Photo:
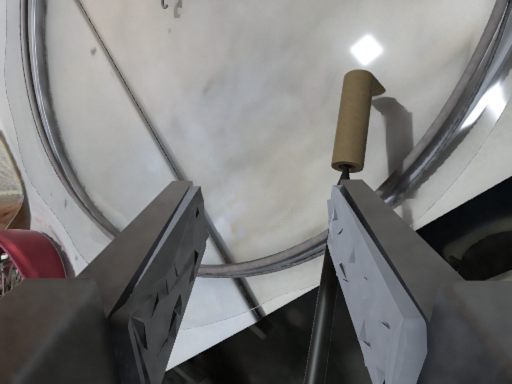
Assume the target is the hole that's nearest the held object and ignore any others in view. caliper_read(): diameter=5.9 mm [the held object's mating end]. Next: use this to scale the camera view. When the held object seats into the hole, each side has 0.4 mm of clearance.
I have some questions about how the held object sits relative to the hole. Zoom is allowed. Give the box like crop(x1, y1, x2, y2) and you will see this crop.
crop(310, 110, 410, 210)
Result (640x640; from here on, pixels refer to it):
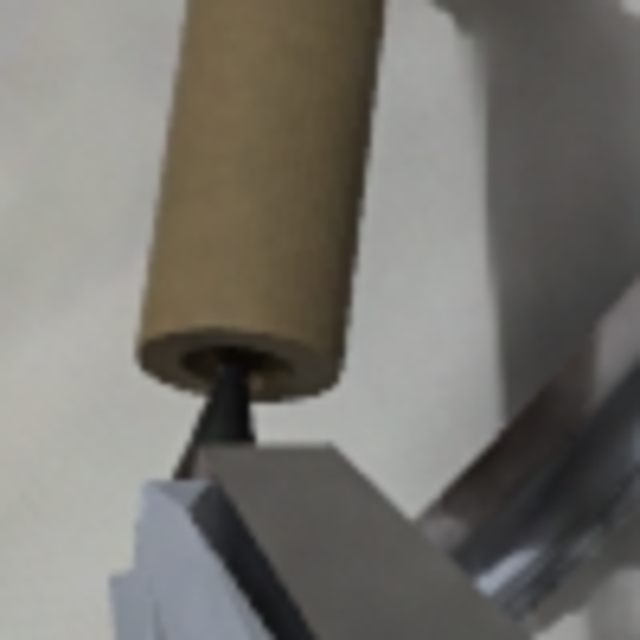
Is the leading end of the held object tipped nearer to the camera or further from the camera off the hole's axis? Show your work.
Leading end at [233, 371]
10 mm back along its center line: [210, 523]
If it were straight, that would be at [212, 530]
The difference has a component of 6.2 px nearer to the camera
At about 4.94 px/mm, that's 6.2 / 4.94 = 1.3 mm
Its rear end leans asin(1.3 / 10) = 7° that way, so its leading end points further from the camera
Answer: further
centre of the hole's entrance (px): [236, 367]
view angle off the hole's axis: 69 degrees
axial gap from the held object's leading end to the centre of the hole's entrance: 1.0 mm
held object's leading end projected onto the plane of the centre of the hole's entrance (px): [235, 355]
